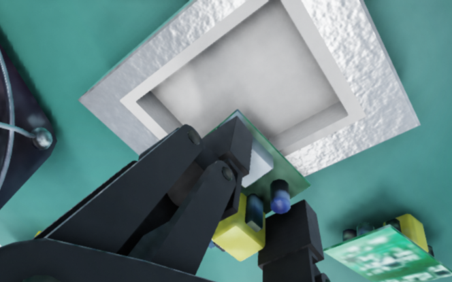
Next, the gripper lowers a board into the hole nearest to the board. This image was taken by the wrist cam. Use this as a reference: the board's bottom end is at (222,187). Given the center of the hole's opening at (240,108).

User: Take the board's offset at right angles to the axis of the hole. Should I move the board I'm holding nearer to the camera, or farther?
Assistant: I should move it nearer.

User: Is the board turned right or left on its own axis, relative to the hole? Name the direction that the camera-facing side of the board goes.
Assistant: left

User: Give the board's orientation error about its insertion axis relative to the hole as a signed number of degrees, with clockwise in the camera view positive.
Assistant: -6.8°

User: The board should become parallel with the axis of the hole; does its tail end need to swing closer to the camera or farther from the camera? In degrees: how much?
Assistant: farther, 6.3 degrees

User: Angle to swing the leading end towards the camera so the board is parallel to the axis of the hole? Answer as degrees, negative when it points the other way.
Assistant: +6.3
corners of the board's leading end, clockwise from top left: (139,191), (237,108), (311,183), (211,246)
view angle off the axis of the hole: 29.5 degrees
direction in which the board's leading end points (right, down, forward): [0.06, -0.54, 0.84]
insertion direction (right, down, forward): [0.09, -0.62, 0.78]
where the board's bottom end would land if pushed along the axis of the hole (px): (225,176)
